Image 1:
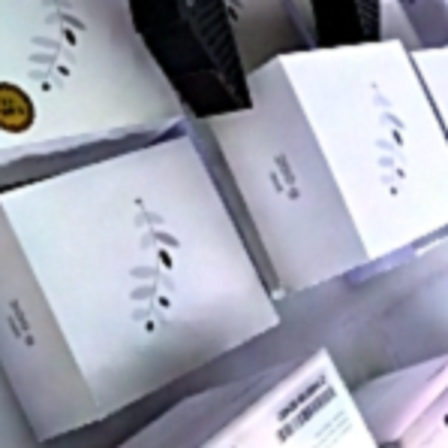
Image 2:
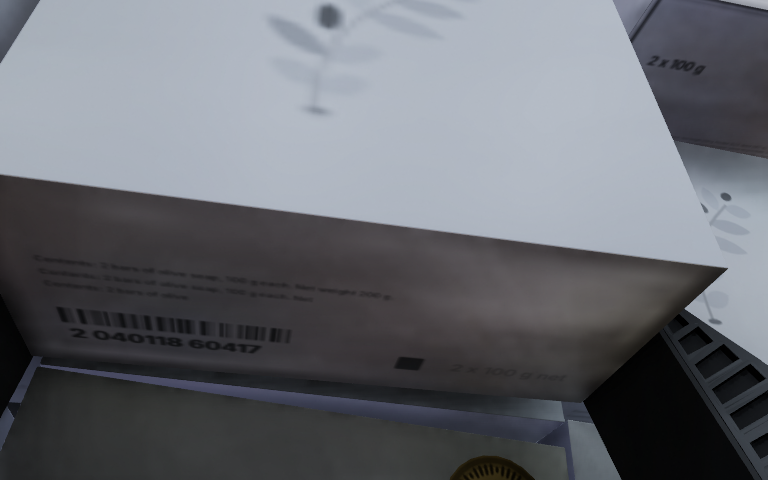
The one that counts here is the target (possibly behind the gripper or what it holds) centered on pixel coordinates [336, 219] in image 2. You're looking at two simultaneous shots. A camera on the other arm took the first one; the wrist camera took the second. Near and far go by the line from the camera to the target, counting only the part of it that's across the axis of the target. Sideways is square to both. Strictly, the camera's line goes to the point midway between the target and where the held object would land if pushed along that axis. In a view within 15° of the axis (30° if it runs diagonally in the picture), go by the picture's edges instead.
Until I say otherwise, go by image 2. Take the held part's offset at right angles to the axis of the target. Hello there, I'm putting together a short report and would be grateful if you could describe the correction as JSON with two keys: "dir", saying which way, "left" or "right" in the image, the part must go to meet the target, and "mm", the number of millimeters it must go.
{"dir": "right", "mm": 1}
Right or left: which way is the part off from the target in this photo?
It's off to the left.
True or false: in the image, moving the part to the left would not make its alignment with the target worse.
False
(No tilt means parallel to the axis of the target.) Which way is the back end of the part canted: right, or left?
It's canted left.
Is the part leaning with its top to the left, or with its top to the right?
Top to the left
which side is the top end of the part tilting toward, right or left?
left
